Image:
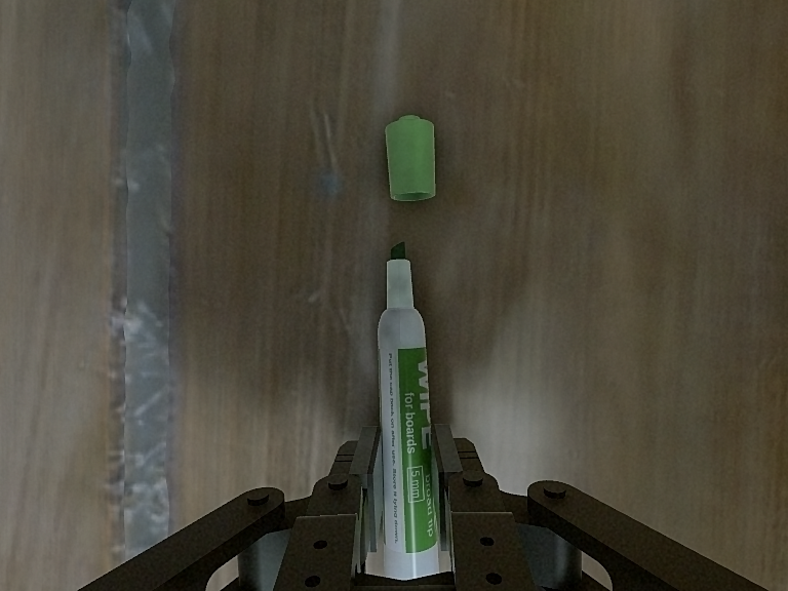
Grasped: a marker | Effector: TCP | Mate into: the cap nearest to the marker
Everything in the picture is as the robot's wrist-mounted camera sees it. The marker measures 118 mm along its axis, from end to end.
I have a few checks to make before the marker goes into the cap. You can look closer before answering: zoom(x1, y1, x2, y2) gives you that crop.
zoom(340, 130, 530, 320)
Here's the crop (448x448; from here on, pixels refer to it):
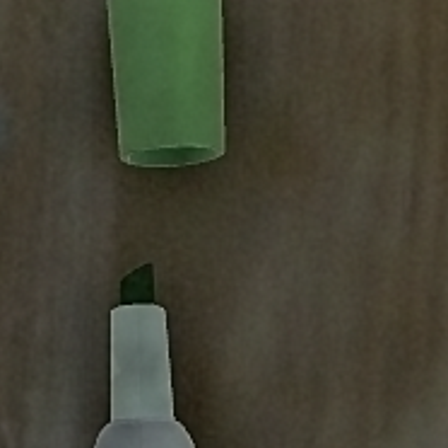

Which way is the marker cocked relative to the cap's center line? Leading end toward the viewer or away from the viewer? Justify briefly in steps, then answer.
If it were straight, the marker would be seen about 84° from end-on
It's seen about 80° from end-on
Its rear end leans 84 - 80 = 4° toward the viewer, so its leading end points away from the viewer
=> away

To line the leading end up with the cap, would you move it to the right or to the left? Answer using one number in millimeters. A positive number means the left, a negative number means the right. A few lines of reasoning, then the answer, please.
Leading end at (141, 263), cap at (172, 156)
Gap along the axis ≈ 15.8 mm
Pushed straight in, it lands at (135, 155)
Its miss has a component of 36.4 px to the left
Scale that way ≈ 6.76 px/mm
Offset = 36.4 / 6.76 = 5.4 mm
=> -5.4

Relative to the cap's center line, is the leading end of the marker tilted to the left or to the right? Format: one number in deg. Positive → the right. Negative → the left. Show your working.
Leading end at (141, 263)
20 mm back along its center line: (147, 399)
If it were straight, that would be at (149, 399)
The difference has a component of 1.3 px to the left
At about 6.8 px/mm, that's 1.3 / 6.8 = 0.2 mm
Its rear end leans asin(0.2 / 20) = 1° that way, so its leading end points to the right
=> 1

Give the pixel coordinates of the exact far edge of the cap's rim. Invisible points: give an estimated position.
(172, 165)

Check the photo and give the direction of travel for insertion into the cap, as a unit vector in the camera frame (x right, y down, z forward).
[-0.05, -1.00, -0.02]

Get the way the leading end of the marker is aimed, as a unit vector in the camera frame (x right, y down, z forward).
[-0.04, -1.00, 0.06]
